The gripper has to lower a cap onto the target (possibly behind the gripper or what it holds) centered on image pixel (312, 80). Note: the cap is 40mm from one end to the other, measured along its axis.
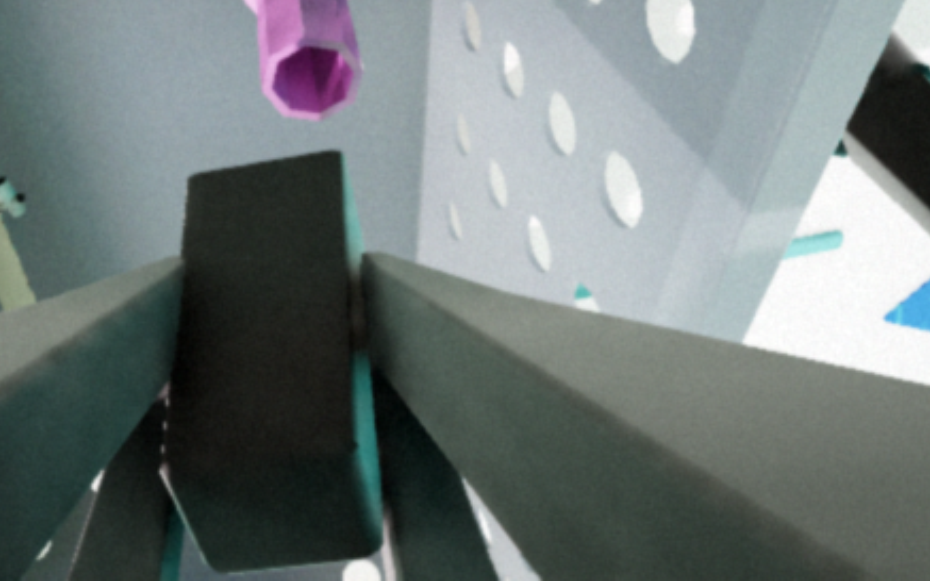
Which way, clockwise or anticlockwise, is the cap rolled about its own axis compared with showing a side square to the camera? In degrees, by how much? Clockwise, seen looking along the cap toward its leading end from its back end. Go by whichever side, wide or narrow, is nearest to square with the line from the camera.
12.7 deg anticlockwise
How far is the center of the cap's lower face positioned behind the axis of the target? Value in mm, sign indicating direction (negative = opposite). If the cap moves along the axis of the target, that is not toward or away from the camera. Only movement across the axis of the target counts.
3.6
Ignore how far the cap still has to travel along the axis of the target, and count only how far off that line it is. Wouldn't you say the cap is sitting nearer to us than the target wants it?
No
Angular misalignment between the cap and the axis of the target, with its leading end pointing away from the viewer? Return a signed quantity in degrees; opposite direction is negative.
6.4
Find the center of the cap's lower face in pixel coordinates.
(279, 224)
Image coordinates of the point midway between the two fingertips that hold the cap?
(277, 306)
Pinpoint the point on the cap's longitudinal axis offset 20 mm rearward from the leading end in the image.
(278, 344)
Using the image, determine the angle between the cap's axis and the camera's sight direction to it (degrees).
38.6
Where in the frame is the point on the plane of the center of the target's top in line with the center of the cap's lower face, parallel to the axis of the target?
(270, 105)
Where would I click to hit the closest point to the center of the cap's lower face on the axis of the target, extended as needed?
(329, 198)
